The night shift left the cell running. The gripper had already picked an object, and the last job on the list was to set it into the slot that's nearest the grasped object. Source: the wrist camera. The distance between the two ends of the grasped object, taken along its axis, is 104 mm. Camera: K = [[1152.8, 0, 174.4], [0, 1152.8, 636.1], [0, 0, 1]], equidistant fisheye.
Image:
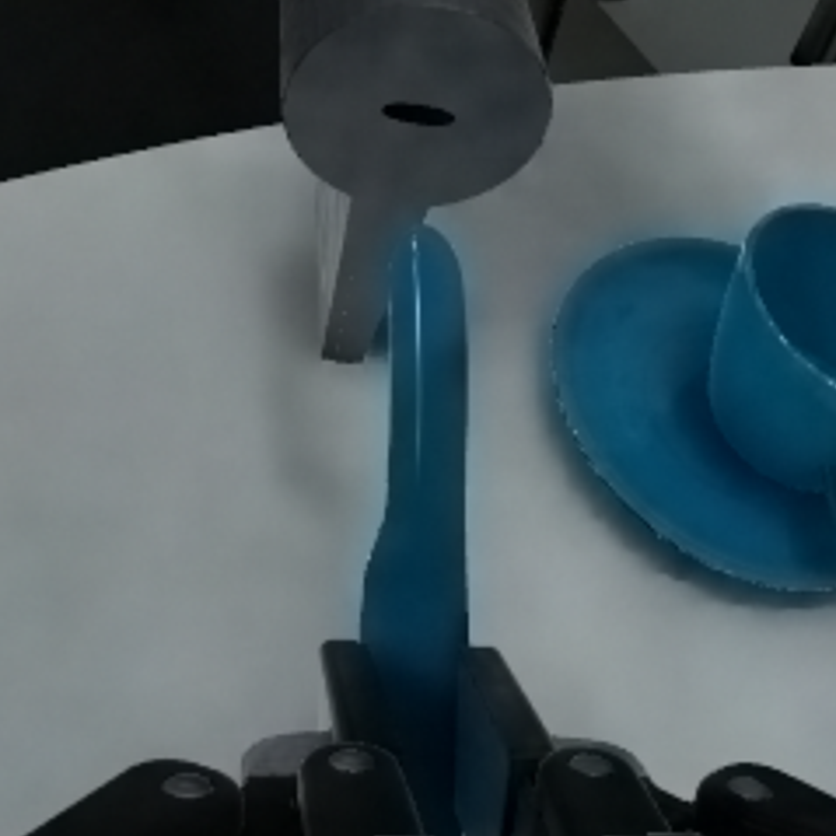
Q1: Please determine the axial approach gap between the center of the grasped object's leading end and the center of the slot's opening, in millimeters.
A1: 33.7

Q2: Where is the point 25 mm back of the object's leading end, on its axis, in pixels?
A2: (426, 382)

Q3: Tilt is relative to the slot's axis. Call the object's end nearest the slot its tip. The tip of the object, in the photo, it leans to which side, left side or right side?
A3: right

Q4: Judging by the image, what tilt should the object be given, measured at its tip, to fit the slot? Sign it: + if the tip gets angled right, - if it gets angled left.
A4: -5°

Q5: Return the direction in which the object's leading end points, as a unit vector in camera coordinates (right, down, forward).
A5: [0.04, -1.00, 0.03]

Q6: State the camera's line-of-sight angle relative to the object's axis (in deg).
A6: 68

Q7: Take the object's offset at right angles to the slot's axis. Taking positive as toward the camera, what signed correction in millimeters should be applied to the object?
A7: -5.1 mm

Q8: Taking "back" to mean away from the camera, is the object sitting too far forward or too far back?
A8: too far forward

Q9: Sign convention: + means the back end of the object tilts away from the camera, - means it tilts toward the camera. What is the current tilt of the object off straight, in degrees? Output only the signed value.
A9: +22

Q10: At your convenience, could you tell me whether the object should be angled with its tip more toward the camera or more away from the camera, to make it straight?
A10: Away

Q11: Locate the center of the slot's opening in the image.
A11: (418, 114)

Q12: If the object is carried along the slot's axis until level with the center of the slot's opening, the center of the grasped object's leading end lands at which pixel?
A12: (407, 93)

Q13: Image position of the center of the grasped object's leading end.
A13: (424, 227)

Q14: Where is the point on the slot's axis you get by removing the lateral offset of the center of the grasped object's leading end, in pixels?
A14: (436, 249)

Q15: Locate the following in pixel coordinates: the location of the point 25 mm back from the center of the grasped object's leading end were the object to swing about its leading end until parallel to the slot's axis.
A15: (438, 352)
